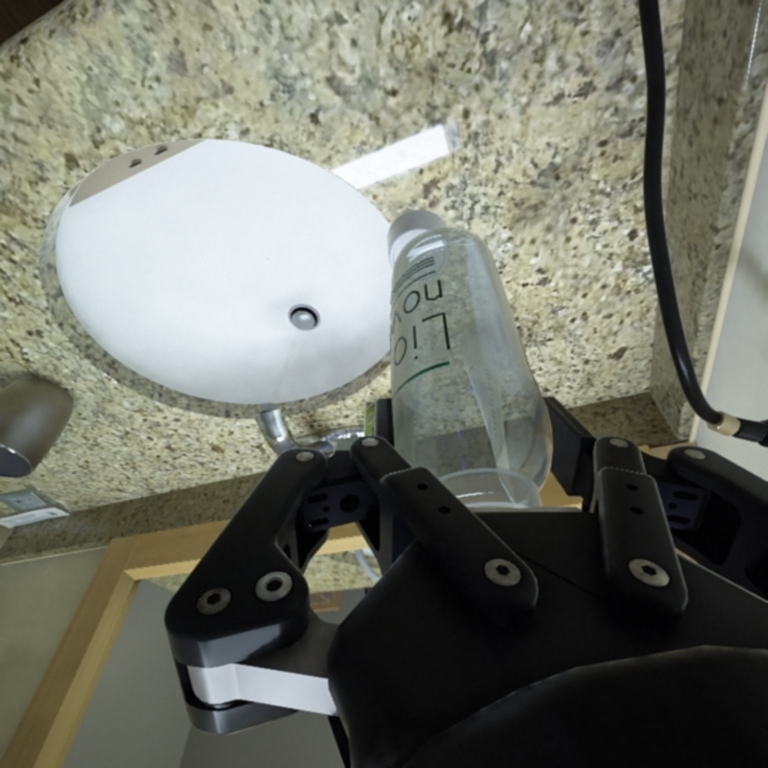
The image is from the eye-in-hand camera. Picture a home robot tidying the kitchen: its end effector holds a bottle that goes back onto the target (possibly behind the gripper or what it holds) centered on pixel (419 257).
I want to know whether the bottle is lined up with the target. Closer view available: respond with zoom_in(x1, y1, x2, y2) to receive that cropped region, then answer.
zoom_in(260, 130, 580, 450)
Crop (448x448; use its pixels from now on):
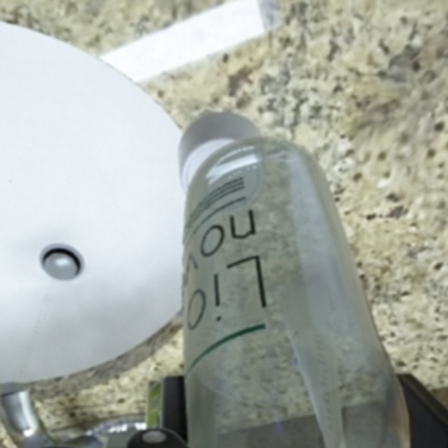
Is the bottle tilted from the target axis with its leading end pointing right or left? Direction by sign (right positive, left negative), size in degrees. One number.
-0.7
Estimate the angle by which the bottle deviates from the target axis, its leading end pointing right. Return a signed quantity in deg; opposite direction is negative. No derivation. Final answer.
-0.7
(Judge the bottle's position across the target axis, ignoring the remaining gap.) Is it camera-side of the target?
No.
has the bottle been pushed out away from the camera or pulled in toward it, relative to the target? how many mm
pushed out away from the camera, 8 mm
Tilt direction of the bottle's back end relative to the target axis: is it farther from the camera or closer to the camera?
farther
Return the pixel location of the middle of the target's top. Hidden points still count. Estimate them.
(222, 178)
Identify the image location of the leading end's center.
(255, 198)
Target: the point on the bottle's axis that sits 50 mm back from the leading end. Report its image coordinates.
(268, 284)
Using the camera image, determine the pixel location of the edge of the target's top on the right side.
(265, 172)
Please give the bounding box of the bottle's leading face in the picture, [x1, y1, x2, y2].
[186, 134, 325, 252]
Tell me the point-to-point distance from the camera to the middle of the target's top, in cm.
23.8 cm
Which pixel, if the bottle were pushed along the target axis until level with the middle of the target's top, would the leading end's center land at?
(254, 191)
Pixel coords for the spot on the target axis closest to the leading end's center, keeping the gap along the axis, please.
(223, 185)
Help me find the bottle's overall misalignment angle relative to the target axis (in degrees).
4.3°
